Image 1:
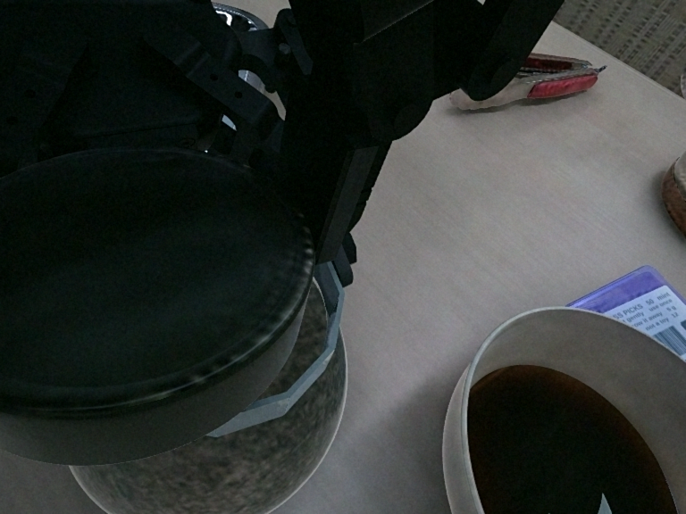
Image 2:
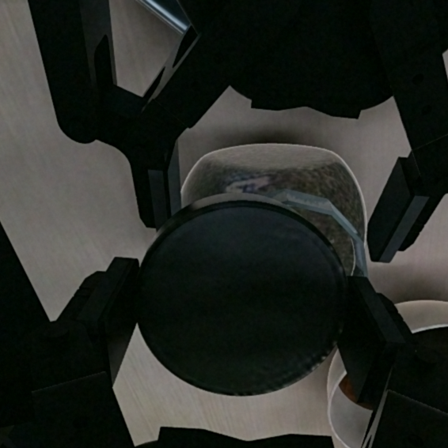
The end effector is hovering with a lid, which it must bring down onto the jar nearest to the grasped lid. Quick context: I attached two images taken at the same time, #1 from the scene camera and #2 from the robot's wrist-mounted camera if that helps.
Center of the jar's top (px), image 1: [223, 290]
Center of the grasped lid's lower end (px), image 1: [144, 298]
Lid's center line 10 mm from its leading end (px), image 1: [135, 266]
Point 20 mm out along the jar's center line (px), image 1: [223, 240]
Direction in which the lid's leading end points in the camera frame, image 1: [-0.16, 0.70, 0.70]
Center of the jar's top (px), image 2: [285, 282]
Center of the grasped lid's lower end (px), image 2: [237, 290]
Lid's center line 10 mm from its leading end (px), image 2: [237, 302]
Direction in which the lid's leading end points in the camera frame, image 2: [-0.01, -0.42, 0.91]
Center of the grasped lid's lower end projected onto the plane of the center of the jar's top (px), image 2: [237, 279]
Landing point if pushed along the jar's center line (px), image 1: [149, 316]
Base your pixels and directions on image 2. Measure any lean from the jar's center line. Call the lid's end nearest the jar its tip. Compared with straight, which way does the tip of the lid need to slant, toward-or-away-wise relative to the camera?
Toward the camera
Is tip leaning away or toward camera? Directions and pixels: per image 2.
away
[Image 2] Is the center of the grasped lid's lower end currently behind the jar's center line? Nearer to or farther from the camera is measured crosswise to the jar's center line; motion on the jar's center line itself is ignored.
No
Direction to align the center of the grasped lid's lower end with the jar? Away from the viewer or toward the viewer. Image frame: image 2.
Away
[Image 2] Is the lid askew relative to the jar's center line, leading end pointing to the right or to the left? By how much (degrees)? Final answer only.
3° left
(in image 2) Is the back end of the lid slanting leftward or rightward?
It slants rightward.
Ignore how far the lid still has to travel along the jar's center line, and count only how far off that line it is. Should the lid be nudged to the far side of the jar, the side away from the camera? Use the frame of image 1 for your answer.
Yes
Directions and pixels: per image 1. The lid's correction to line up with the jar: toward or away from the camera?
Away
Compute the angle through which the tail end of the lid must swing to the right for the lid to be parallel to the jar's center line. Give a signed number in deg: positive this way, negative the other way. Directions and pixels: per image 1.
0
